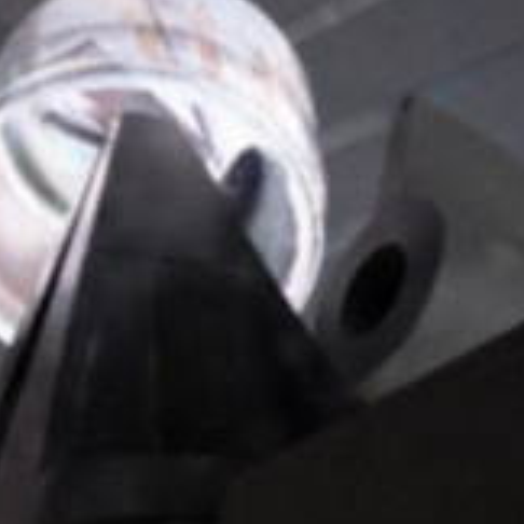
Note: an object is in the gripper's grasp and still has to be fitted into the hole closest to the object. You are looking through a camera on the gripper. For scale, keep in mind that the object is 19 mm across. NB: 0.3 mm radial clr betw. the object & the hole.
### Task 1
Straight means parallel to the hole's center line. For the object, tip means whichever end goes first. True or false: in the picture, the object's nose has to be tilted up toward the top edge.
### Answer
False
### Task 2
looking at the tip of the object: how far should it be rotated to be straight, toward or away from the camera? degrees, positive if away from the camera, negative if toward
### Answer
-5°
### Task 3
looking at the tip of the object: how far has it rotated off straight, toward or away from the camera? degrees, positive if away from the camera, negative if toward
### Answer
+5°
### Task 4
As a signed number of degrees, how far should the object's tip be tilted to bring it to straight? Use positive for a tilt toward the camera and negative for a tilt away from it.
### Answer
+5°
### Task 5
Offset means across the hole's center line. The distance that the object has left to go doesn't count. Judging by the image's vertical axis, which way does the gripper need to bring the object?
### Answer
Down
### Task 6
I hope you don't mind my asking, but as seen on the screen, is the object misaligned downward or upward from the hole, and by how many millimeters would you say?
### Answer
Upward, 3.3 mm
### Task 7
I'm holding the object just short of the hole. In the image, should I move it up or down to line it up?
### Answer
down
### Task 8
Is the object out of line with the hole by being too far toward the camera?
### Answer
Yes
